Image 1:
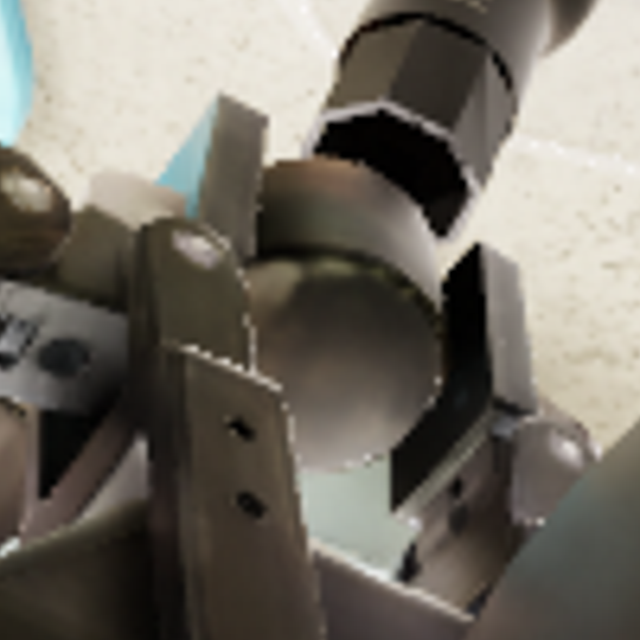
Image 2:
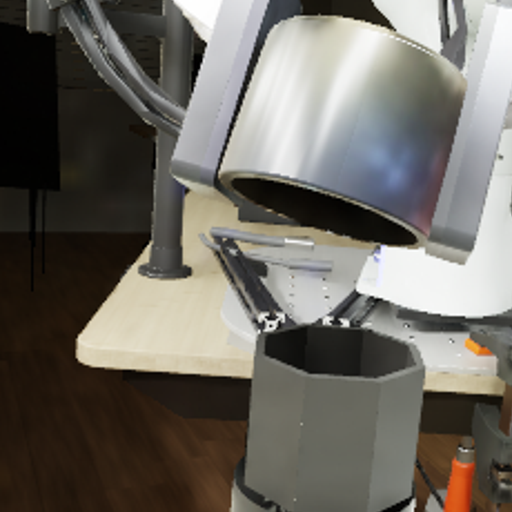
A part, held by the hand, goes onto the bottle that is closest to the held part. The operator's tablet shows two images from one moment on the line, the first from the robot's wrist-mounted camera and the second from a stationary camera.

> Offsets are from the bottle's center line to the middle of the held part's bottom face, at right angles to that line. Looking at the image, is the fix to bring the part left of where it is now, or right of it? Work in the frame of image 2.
The fix is to bring it right.
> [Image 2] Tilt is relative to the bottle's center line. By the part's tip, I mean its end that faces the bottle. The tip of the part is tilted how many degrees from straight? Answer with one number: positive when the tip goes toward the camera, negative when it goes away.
+19°
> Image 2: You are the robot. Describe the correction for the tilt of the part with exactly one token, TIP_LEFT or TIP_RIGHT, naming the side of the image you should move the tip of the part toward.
TIP_RIGHT
